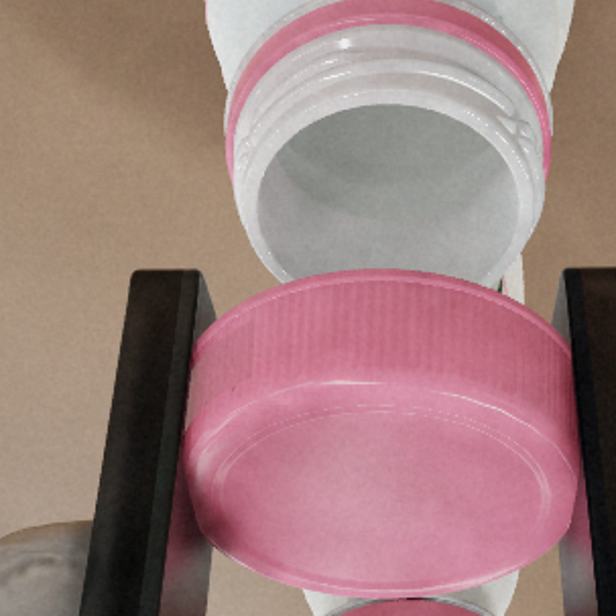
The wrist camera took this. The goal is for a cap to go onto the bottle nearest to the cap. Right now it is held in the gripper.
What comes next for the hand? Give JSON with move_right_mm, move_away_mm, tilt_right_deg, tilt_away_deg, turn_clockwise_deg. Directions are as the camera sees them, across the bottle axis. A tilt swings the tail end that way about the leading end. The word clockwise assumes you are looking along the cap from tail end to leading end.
{"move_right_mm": 0.5, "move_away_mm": -3.5, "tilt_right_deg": 0, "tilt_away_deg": -5, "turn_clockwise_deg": 0}

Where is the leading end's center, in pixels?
(382, 406)

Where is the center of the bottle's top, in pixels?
(388, 215)

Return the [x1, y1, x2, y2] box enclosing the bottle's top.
[239, 88, 536, 322]

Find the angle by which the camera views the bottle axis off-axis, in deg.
39

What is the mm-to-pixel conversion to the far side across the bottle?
6.7

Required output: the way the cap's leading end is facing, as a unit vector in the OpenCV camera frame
[0.01, -0.74, 0.67]

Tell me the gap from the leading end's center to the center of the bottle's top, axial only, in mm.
26.7

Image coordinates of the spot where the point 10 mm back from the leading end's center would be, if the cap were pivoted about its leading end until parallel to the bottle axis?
(382, 484)

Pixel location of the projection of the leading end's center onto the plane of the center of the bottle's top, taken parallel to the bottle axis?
(384, 238)

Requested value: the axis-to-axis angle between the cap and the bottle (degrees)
5
